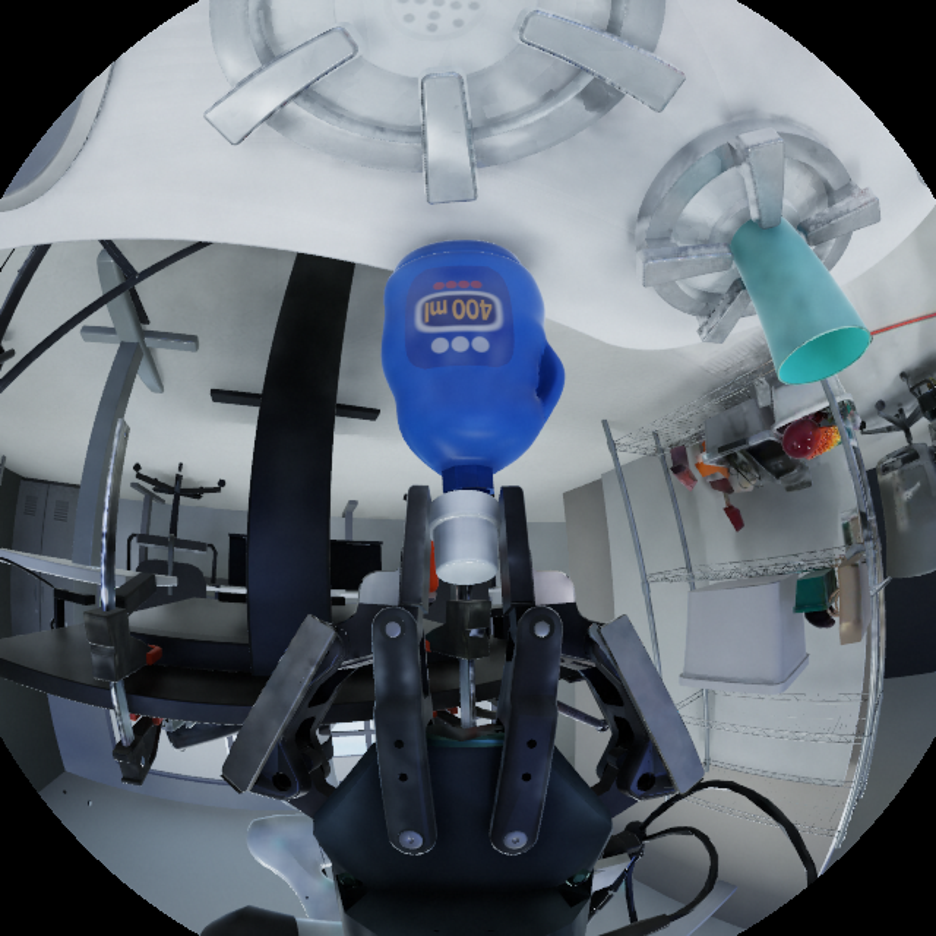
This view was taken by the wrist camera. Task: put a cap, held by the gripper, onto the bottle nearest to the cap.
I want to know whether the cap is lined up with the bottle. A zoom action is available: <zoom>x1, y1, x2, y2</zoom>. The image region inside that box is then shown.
<zoom>360, 400, 540, 580</zoom>
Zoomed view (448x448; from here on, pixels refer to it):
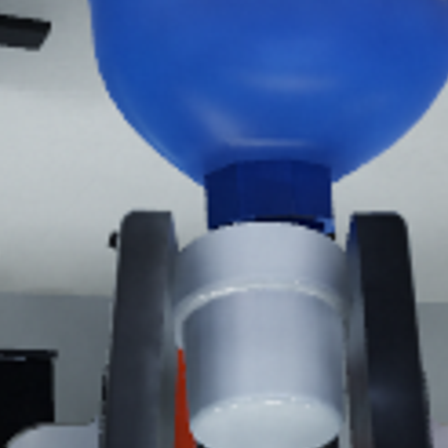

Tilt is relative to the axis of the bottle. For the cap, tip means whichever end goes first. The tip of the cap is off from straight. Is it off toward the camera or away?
away

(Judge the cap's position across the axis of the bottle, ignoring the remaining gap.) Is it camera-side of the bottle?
Yes.

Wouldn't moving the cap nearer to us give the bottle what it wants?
No

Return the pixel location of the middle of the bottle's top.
[271, 231]

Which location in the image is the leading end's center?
[260, 273]

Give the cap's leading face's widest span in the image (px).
181 px

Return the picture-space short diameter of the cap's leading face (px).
100 px

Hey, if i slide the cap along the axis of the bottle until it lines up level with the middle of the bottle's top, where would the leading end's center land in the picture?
[257, 218]

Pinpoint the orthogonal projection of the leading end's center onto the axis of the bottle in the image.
[274, 282]

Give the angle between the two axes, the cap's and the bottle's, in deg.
23.4 degrees
